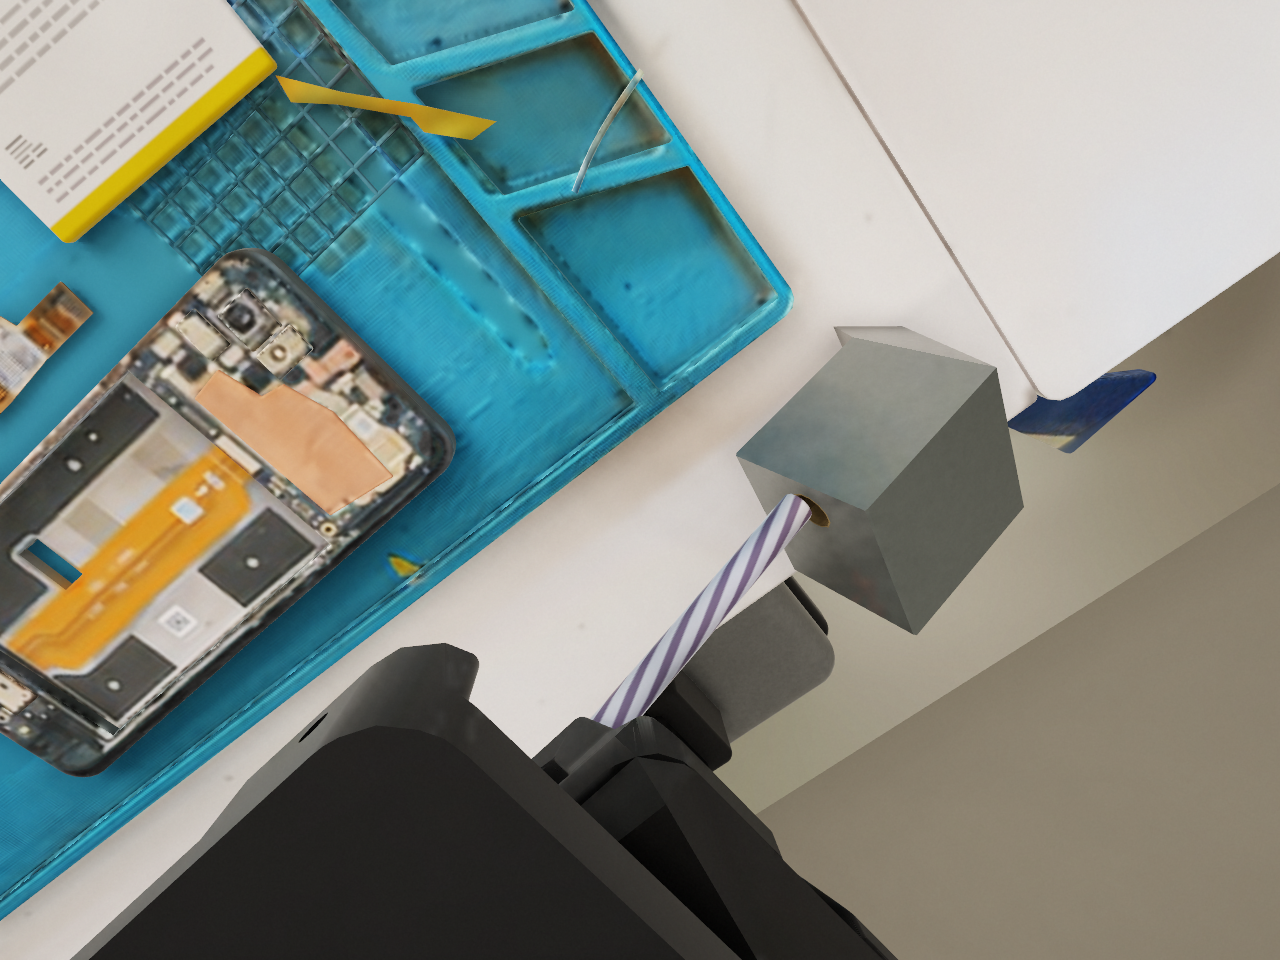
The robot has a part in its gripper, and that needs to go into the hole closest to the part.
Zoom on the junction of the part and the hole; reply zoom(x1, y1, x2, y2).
zoom(680, 420, 860, 600)
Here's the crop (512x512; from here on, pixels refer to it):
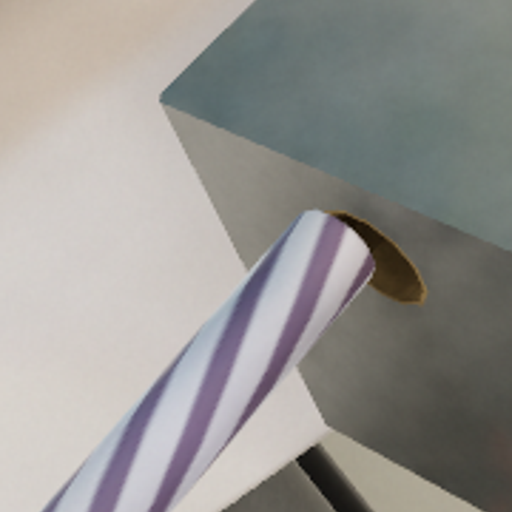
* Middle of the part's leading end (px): x=339, y=241
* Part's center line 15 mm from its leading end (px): x=223, y=374
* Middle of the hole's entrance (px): x=373, y=258
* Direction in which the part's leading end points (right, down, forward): [0.66, -0.68, 0.31]
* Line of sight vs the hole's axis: 68°
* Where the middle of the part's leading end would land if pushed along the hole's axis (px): x=357, y=222
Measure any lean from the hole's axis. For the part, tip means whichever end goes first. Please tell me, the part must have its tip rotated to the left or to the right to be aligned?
To the right.
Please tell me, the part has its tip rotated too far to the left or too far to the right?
Too far to the left.
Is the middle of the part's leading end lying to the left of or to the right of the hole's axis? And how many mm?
2.9 mm left
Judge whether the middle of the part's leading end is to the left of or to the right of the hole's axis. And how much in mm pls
2.9 mm left
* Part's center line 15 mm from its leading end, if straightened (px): x=215, y=371
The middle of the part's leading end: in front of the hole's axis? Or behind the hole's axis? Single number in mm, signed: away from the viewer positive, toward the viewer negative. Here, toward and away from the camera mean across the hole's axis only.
-3.3
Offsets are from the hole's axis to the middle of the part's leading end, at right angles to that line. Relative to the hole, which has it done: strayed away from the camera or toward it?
toward
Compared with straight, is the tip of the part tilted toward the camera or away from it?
The tip is tilted 3° away from the camera.
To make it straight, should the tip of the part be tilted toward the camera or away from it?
The tip should be tilted 3° toward the camera.
